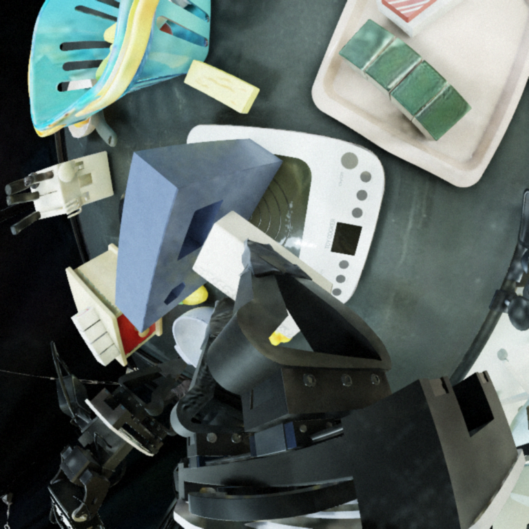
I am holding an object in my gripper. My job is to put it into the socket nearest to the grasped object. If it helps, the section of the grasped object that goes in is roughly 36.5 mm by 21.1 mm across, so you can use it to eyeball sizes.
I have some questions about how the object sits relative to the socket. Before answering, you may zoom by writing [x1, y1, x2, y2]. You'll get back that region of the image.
[140, 160, 270, 290]
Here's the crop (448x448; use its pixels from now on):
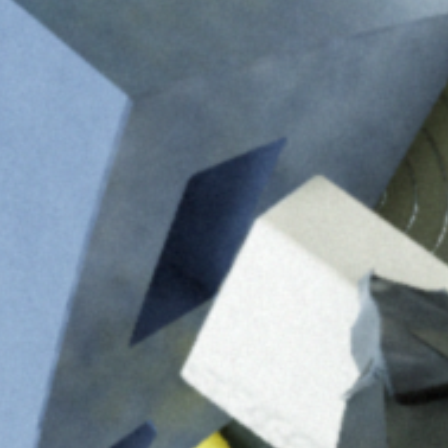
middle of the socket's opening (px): (204, 244)
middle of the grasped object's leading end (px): (245, 275)
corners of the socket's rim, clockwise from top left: (190, 175), (288, 135), (215, 296), (126, 349)
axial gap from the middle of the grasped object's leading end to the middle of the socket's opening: 13.3 mm
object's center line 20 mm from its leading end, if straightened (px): (335, 352)
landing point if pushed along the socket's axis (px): (189, 227)
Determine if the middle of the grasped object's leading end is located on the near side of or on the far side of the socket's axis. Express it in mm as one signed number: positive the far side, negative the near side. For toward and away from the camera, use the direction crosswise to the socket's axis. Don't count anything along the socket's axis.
-10.2
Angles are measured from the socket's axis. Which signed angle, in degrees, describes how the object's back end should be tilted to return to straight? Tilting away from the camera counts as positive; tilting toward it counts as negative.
-7°
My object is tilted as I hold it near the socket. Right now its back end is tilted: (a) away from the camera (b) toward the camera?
a
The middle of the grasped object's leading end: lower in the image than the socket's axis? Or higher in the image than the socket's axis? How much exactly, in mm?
higher, 0.6 mm
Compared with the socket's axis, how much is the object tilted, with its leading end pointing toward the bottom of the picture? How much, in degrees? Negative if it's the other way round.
4
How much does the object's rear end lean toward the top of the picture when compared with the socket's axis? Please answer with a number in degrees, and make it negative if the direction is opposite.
4
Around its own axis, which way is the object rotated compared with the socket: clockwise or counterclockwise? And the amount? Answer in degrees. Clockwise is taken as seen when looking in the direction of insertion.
clockwise, 2°
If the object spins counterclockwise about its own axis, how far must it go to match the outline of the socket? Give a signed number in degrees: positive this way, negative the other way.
2
